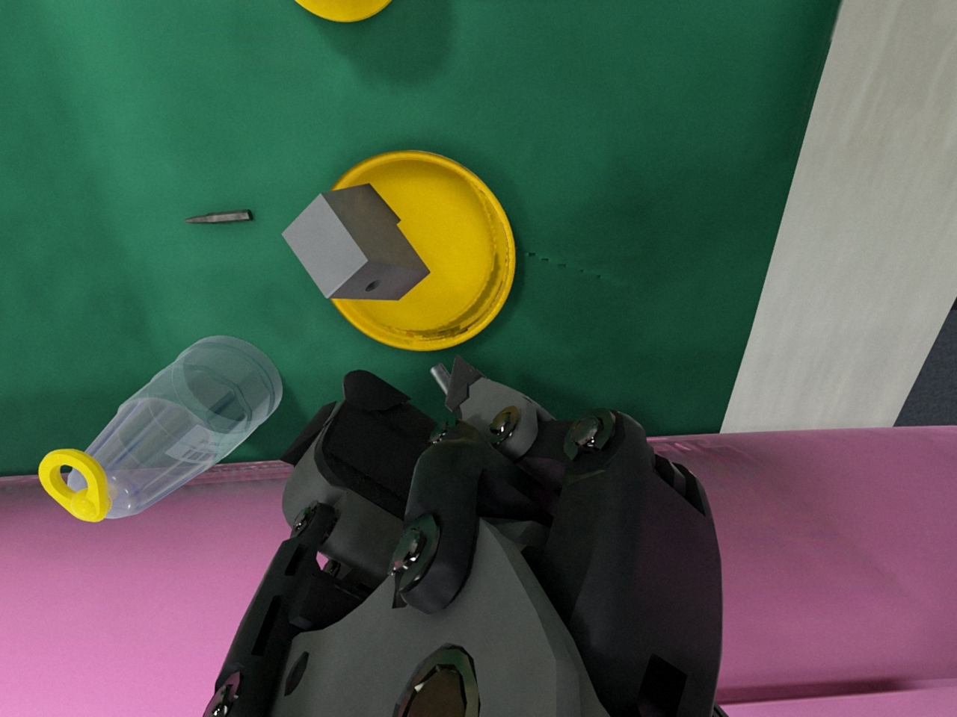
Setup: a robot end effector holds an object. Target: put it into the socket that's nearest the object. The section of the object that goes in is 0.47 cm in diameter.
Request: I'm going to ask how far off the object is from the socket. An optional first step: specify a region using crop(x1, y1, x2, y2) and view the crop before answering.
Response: crop(340, 270, 510, 440)
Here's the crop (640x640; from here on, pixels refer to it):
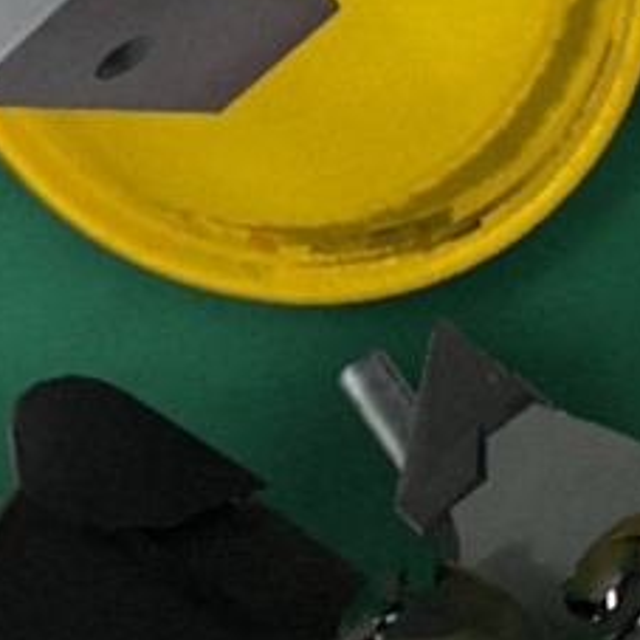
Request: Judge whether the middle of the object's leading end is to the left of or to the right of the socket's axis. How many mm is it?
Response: Right, 1.1 mm
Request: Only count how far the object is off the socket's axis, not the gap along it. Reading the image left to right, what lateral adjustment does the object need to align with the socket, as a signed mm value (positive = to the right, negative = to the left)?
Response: -1.1 mm
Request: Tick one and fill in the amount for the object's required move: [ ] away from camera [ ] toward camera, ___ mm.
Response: Toward camera, 1.2 mm
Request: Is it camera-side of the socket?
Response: No.
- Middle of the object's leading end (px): [358, 363]
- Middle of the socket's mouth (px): [126, 57]
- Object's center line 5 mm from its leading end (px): [392, 411]
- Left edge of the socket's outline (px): [95, 77]
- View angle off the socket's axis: 70°
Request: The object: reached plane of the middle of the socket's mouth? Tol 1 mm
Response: No
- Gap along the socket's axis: 33.0 mm
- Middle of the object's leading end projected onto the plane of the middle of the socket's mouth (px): [140, 54]
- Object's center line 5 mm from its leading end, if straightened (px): [391, 411]
